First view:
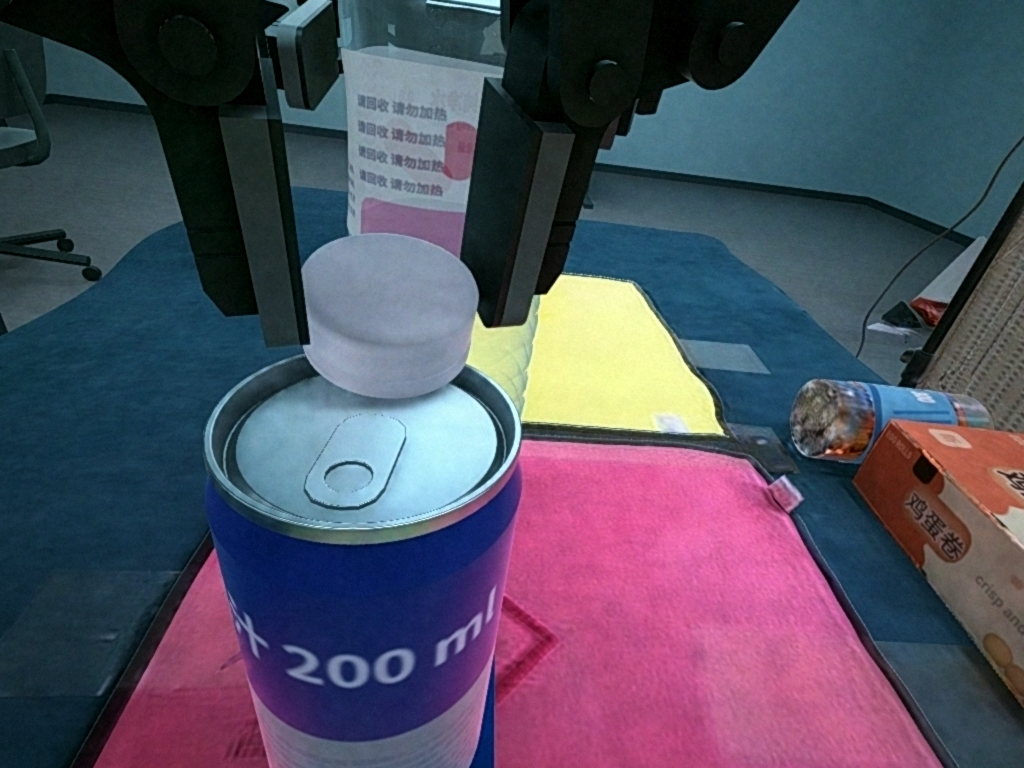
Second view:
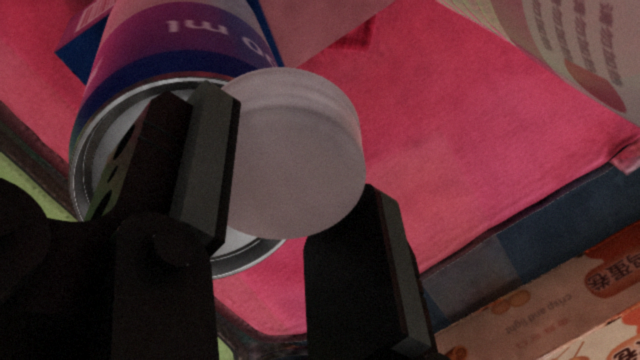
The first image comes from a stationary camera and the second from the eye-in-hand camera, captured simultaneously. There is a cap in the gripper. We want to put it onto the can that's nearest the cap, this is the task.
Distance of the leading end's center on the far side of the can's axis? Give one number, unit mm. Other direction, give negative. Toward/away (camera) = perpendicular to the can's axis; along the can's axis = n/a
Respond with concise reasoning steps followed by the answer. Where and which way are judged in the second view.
The second view: leading end at x=281, y=135, can at x=195, y=183
The first view: leading end at x=388, y=339, can at x=373, y=427
Let g be the gap along the axis, d the offset away from the second view's camera, and s the offset to the right in the second view
s ≈ 19.6 mm
In the second view it looks -8.5 mm out along the axis: 0.5 g + 0.86 d - 0.12 s = -8.5
In the first view it looks 17.7 mm out along the axis: 0.8 g - 0.35 d + 0.48 s = 17.7
Solving: g = 5.8 mm, d = -10.5 mm
Final answer: -10.5

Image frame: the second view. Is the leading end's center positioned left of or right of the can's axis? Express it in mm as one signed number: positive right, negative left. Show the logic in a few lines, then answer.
Leading end at x=281, y=135, can at x=195, y=183
Gap along the axis ≈ 5.7 mm
Pushed straight on, it lands at x=276, y=123
Its miss has a component of 91.6 px right
Scale that way ≈ 4.67 px/mm
Offset = 91.6 / 4.67 = 19.6 mm
Final answer: 19.6

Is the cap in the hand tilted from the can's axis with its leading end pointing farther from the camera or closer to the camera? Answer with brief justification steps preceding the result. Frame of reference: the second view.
If it were straight, the cap would be seen about 27° from end-on
It's seen about 37° from end-on
Its rear end leans 37 - 27 = 10° farther from the camera, so its leading end points closer to the camera
Final answer: closer
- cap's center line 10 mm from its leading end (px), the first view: x=391, y=299
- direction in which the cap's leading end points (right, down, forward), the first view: [-0.21, 0.69, 0.70]
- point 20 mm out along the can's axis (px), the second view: x=199, y=235
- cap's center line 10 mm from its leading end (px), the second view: x=281, y=167
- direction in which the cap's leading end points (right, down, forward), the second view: [-0.05, -0.66, 0.75]
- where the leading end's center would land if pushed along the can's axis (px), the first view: x=388, y=363
